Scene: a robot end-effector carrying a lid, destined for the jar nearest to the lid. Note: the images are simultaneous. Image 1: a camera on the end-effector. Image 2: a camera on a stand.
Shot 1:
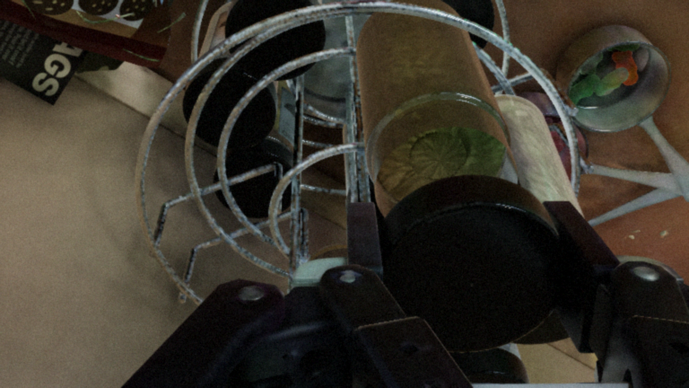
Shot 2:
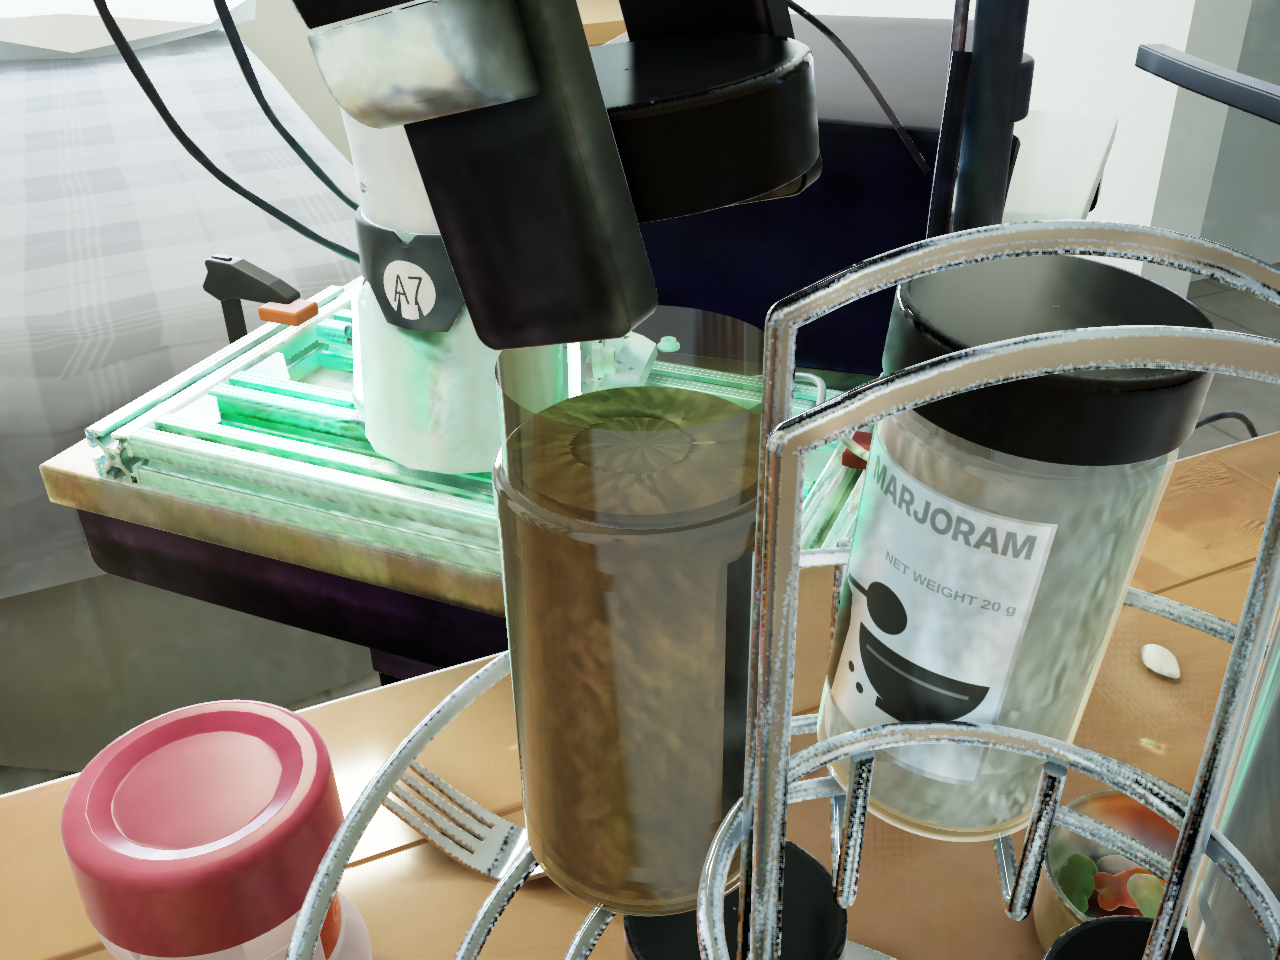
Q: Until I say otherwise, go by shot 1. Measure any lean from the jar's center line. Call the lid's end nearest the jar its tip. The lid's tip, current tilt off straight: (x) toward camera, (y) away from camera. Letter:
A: y
